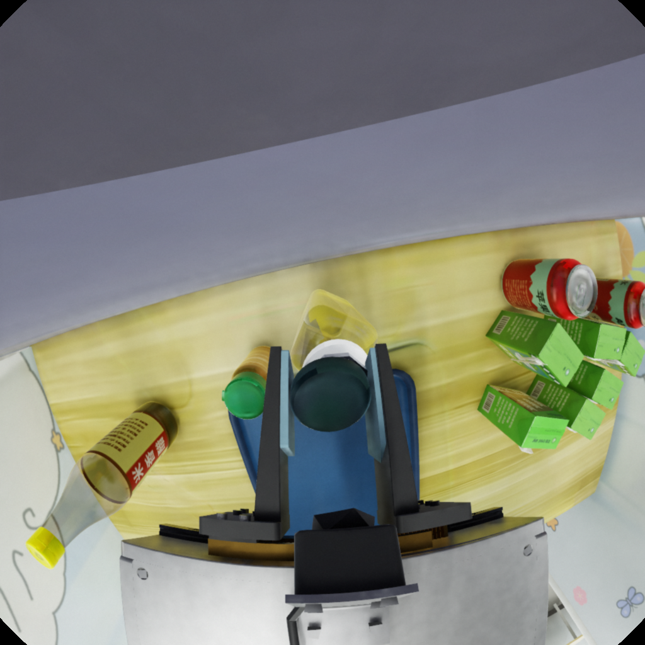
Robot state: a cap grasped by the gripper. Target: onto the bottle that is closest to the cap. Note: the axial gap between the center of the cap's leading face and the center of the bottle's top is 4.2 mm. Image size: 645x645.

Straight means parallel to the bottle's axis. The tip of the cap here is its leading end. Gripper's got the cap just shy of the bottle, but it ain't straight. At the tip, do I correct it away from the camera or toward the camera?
Away

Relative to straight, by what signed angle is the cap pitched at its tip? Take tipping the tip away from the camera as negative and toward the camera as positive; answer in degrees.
+8.7°

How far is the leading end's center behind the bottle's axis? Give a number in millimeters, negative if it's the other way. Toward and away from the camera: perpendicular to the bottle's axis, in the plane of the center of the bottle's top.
0

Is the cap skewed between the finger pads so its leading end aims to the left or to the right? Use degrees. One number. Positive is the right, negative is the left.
0.1

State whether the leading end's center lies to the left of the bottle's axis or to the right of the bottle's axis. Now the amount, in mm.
left, 4 mm

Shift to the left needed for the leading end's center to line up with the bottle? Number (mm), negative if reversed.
-4
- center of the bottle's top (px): (339, 385)
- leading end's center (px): (329, 391)
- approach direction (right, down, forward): [-0.02, -0.17, 0.98]
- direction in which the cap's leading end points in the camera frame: [-0.04, -0.32, 0.95]
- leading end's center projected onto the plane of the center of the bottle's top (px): (329, 387)
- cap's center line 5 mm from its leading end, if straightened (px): (330, 396)
